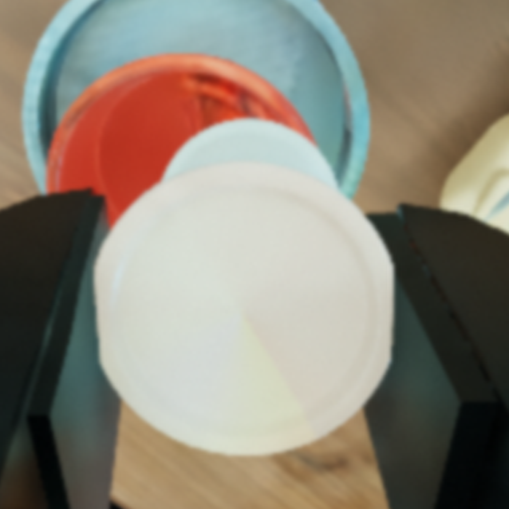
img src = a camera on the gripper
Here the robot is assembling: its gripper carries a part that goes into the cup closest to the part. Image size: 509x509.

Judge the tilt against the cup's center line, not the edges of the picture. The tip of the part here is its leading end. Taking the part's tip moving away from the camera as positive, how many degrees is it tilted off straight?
10°
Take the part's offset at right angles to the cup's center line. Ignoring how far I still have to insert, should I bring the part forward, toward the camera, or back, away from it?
I should bring it back.
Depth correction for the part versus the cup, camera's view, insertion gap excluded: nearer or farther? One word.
farther
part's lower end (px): (248, 209)
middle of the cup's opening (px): (183, 198)
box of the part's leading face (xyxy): [158, 119, 339, 294]
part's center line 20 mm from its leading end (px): (246, 240)
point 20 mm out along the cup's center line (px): (166, 249)
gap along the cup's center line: 4.3 mm
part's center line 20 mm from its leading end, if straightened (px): (243, 264)
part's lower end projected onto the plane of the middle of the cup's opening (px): (249, 200)
